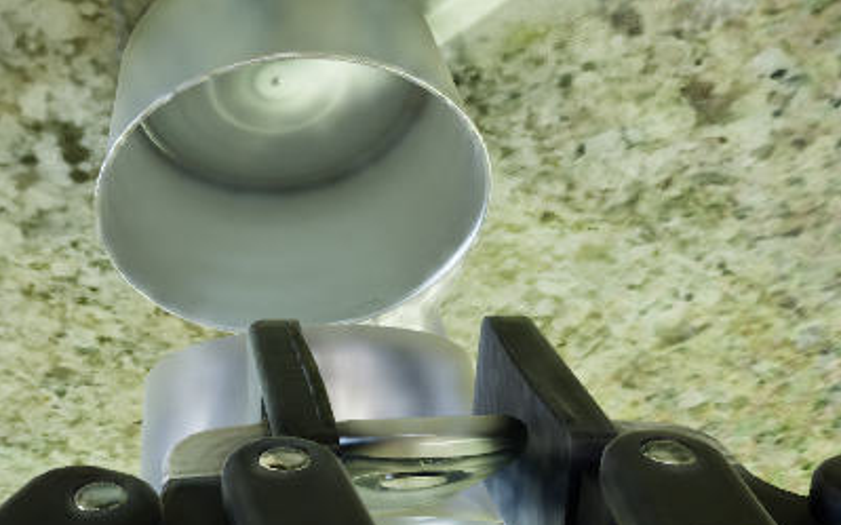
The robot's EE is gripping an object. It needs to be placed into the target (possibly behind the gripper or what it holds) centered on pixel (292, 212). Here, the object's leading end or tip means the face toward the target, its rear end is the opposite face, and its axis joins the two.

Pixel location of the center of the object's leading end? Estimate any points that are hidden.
(305, 367)
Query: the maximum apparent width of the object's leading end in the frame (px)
324 px
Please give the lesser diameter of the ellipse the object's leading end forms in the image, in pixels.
80 px
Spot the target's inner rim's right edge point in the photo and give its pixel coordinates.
(487, 189)
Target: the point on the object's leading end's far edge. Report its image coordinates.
(312, 402)
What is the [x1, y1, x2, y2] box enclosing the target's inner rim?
[101, 62, 485, 332]
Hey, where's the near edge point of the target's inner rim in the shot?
(275, 61)
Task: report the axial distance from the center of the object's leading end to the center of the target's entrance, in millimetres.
35.5 mm
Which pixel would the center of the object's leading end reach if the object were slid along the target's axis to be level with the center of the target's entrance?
(291, 240)
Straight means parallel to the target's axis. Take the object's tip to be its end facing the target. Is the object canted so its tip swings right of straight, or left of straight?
Right
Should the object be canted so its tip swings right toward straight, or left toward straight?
Left
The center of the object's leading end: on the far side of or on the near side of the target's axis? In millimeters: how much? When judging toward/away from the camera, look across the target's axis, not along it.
far side, 9.0 mm
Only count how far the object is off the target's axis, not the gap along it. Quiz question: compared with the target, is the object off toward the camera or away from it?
Away from it
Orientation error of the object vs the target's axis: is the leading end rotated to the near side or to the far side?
near side
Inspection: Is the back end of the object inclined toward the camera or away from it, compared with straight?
The back end is inclined 23° away from the camera.
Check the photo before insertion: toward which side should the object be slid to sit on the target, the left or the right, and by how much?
The right, 1.0 mm
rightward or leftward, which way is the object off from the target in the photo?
leftward
